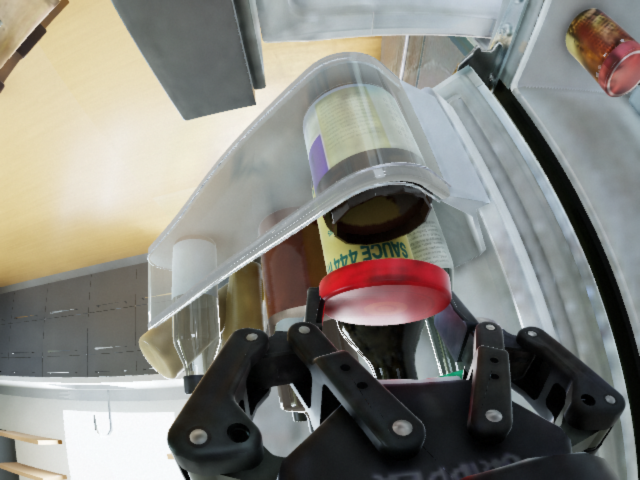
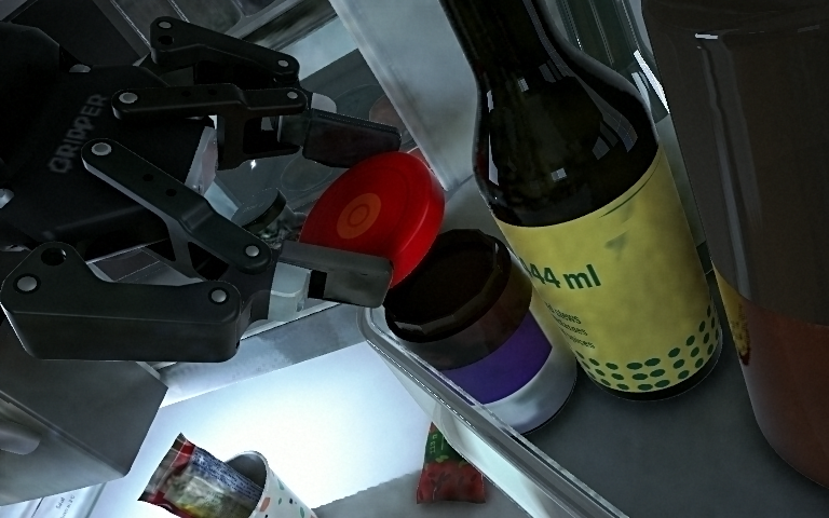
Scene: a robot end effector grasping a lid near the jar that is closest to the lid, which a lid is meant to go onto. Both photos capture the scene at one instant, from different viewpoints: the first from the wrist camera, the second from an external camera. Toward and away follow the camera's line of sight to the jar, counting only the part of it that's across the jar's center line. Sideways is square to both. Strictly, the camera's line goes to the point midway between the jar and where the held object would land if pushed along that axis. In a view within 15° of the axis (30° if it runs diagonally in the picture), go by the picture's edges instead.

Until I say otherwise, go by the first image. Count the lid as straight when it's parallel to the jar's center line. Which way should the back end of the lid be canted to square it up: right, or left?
It should be canted right.
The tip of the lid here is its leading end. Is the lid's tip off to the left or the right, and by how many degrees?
The right, 10°
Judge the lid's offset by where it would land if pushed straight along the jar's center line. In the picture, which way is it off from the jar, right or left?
left
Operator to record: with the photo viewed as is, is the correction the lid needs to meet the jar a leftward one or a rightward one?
Rightward
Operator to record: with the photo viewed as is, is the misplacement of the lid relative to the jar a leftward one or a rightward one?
Leftward
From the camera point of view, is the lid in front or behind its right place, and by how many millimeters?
In front, 9.6 mm
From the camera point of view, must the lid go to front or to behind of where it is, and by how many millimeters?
To behind, 9.6 mm
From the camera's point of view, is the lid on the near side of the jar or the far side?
The near side.
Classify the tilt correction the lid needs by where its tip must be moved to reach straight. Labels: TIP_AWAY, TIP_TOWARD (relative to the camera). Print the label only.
TIP_TOWARD
